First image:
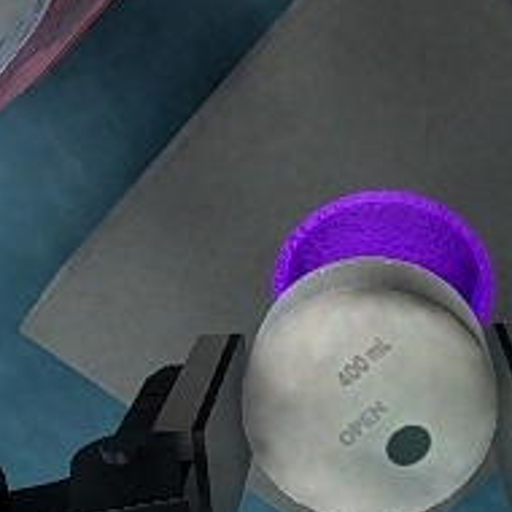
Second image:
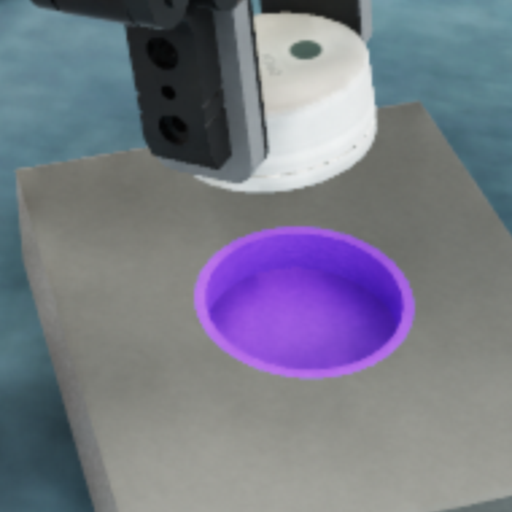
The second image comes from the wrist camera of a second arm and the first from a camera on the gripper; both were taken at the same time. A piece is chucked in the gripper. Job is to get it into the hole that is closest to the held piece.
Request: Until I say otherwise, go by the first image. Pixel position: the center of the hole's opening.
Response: (383, 293)

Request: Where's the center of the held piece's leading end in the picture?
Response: (370, 368)

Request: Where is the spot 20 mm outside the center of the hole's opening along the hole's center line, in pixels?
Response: (383, 339)

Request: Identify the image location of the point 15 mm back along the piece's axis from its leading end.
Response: (370, 404)

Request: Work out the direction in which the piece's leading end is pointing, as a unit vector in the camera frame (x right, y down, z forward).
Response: [-0.03, -0.28, 0.96]

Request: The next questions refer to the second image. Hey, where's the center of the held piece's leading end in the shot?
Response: (274, 135)

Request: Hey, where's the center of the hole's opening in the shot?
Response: (303, 298)

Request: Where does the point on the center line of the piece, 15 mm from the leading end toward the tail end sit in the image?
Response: (266, 71)

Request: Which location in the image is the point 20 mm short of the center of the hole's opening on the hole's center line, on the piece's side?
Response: (308, 228)

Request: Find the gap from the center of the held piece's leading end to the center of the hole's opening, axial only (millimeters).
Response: 43 mm

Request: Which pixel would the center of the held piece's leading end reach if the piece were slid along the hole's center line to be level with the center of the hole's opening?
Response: (268, 291)

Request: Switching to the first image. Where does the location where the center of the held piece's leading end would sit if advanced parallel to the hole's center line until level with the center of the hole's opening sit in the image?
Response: (372, 261)

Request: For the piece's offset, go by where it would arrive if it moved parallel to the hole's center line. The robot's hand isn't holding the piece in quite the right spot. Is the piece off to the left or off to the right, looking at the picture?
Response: It's off to the left.

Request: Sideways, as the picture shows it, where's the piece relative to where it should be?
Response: Too far left

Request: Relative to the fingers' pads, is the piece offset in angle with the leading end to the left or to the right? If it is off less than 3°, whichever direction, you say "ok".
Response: ok

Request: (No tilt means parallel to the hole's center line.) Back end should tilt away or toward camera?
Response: away

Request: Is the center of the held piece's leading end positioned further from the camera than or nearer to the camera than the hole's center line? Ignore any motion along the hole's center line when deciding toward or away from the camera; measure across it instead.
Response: Nearer
